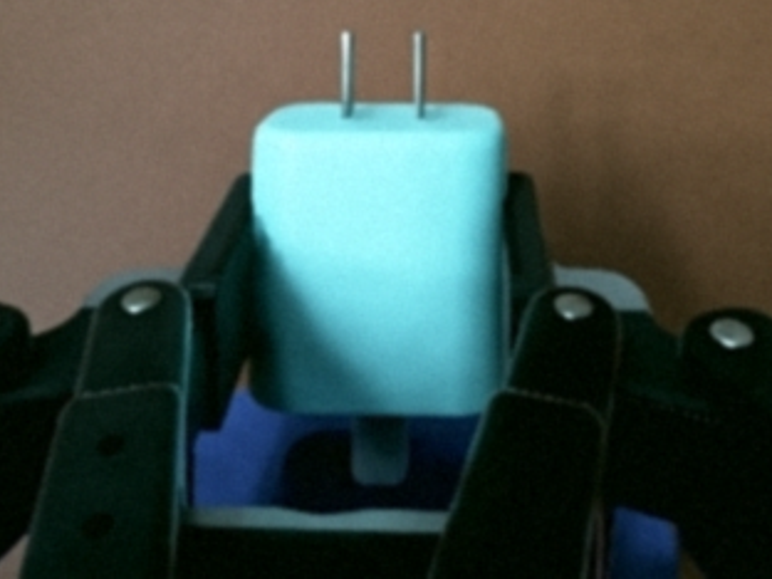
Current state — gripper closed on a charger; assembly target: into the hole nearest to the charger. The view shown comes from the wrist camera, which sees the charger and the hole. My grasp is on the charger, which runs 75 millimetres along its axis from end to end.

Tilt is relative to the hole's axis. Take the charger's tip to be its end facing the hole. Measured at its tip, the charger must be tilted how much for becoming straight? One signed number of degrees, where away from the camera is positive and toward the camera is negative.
+2°
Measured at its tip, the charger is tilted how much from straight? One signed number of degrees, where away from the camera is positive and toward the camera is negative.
-2°
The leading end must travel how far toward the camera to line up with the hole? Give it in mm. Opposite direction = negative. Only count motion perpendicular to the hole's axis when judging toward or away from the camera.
1.5
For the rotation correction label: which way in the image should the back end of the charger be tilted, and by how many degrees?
Right, 5°
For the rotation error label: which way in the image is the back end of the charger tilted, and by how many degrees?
Left, 5°
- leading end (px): (379,479)
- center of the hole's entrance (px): (409,491)
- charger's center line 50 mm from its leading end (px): (382,173)
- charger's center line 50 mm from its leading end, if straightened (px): (405,177)
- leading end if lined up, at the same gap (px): (410,488)
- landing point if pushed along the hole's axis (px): (379,482)
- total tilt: 5°
